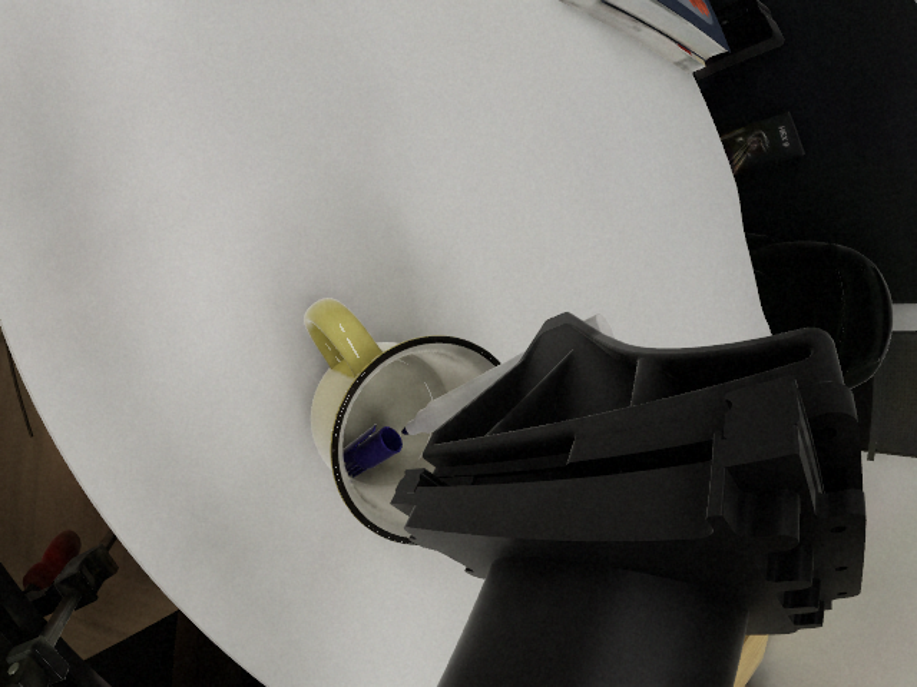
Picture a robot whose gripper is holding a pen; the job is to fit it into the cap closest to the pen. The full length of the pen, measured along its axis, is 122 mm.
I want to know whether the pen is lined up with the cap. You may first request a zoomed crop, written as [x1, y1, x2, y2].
[330, 360, 480, 510]
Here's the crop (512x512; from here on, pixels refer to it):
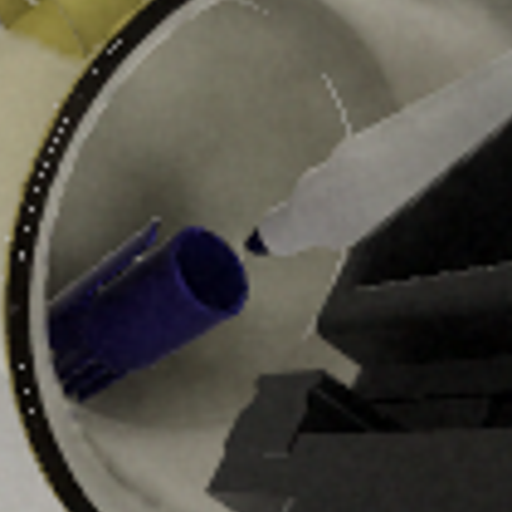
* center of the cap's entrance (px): (210, 271)
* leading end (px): (248, 248)
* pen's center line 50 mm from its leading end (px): (473, 135)
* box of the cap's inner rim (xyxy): [177, 233, 243, 310]
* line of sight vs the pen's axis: 42°
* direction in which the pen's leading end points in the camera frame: [-0.69, 0.44, 0.58]
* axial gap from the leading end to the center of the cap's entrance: 5.4 mm
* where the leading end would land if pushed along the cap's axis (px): (226, 262)
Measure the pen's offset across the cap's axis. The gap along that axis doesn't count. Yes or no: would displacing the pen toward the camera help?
Yes
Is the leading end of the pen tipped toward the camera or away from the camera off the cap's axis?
away
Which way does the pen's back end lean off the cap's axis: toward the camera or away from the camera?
toward
